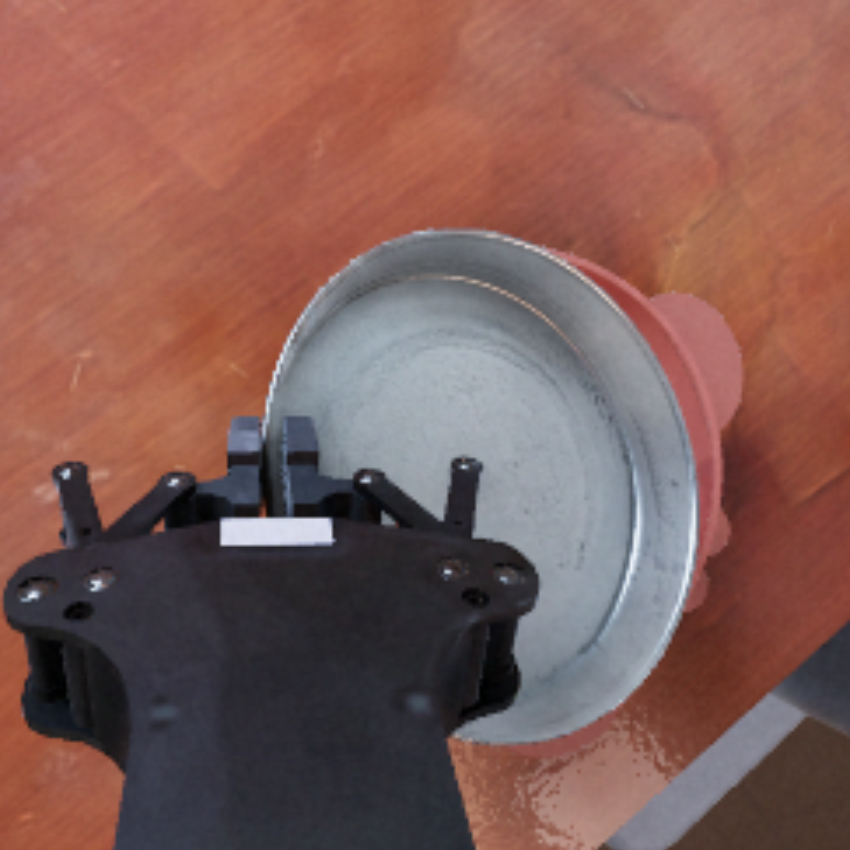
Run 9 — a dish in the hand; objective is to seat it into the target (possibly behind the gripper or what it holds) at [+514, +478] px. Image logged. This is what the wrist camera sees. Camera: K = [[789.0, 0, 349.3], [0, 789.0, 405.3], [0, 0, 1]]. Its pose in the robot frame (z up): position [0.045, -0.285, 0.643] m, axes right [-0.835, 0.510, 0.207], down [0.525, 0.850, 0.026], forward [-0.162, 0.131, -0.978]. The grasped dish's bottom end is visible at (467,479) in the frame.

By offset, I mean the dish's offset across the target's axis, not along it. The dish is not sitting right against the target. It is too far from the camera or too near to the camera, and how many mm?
Too near to the camera, by 26 mm.
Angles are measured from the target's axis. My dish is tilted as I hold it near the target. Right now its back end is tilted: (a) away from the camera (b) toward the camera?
a
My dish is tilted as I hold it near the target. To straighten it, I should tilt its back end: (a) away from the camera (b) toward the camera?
b
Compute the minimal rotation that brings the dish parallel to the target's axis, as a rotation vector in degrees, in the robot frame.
[-5, 18, 0]
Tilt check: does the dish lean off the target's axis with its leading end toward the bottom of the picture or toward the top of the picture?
Down
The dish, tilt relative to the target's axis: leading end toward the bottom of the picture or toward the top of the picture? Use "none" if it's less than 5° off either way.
Down
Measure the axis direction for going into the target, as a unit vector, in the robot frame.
[0.00, 0.00, -1.00]
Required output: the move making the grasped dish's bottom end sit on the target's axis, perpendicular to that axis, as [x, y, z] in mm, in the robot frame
[-20.2, 16.3, 0.0]
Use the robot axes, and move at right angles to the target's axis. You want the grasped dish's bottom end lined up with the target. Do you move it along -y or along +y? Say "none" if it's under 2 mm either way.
+y
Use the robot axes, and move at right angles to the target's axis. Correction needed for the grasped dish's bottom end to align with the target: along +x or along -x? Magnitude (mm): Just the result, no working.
20 mm -x
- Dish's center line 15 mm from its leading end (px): (496,472)
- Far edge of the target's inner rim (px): (704,537)
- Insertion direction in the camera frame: [-0.21, -0.03, 0.98]
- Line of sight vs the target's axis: 25°
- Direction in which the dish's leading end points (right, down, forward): [-0.41, 0.22, 0.89]
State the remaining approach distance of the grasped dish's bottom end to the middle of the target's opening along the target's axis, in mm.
Can't tell exactly at this size: probably 11 to 39 mm. A closer look would settle it.
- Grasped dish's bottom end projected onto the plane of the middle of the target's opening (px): (440,470)
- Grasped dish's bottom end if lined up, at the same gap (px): (548,488)
